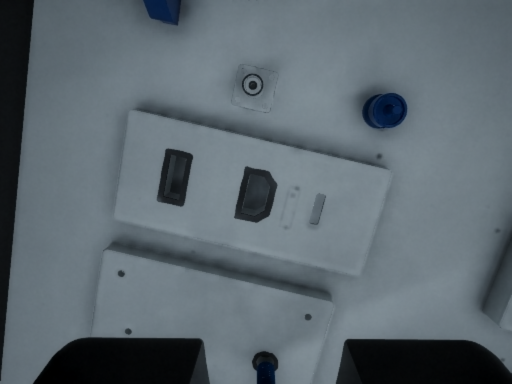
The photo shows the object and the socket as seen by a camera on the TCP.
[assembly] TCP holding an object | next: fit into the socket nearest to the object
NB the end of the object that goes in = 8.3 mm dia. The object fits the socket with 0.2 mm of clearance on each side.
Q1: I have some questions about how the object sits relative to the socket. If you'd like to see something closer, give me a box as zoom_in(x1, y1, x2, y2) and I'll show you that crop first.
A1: zoom_in(230, 284, 330, 384)
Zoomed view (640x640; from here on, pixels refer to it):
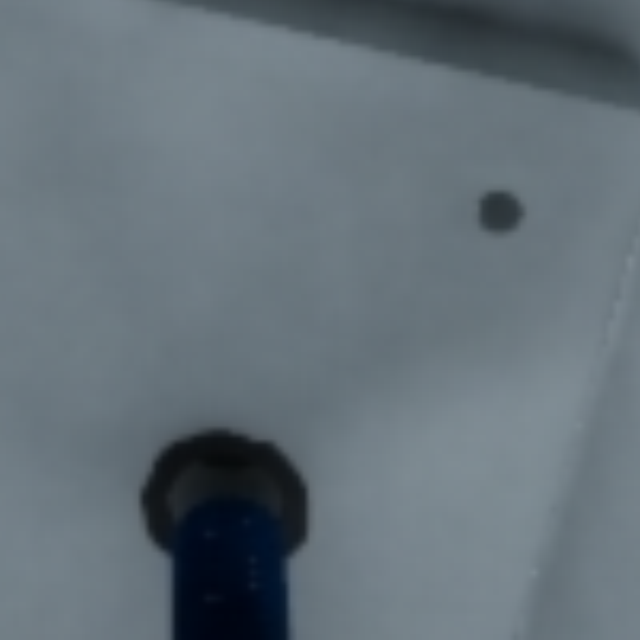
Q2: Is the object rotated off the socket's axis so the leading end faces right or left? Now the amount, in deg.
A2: Left, 1 degree
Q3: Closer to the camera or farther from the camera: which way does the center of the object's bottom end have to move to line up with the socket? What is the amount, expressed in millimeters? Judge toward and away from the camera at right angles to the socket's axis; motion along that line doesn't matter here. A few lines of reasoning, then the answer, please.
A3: Leading end at x=227, y=540, socket at x=225, y=506
Gap along the axis ≈ 6.3 mm
Pushed straight in, it lands at x=229, y=483
Its miss has a component of 22.9 px closer to the camera
Scale that way ≈ 11.61 px/mm
Offset = 22.9 / 11.61 = 2.0 mm
=> Farther, 2.0 mm
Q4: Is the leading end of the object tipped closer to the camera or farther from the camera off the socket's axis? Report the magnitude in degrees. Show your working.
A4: If it were straight, the object would be seen about 38° from end-on
It's seen about 37° from end-on
Its rear end leans 38 - 37 = 1° closer to the camera, so its leading end points farther from the camera
=> Farther, 1 degree
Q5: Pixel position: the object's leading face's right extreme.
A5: x=284, y=542
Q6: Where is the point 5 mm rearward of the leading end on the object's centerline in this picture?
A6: x=228, y=588
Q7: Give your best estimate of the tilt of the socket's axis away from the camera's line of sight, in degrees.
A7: 38 degrees
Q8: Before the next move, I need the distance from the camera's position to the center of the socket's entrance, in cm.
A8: 18.7 cm
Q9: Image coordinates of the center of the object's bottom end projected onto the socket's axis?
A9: x=224, y=564
